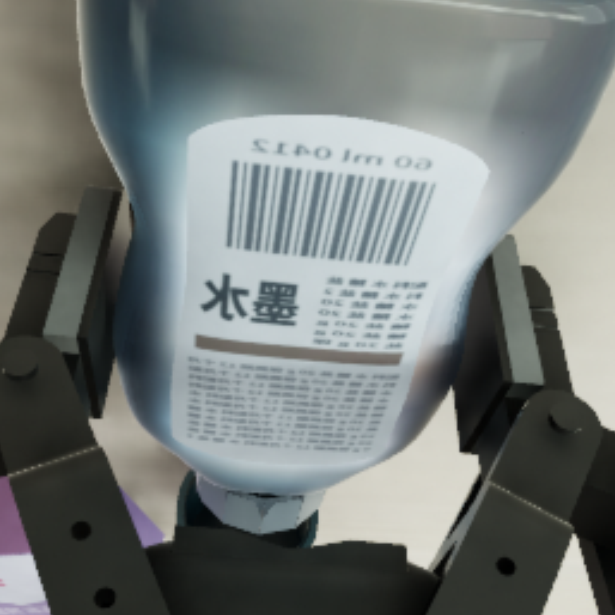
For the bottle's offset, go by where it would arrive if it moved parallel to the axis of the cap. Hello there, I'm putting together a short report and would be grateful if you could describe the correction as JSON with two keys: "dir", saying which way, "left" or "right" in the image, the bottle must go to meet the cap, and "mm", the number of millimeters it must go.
{"dir": "left", "mm": 2}
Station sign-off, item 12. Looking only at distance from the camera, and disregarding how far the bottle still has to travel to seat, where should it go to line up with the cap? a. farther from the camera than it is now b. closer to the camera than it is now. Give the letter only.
b
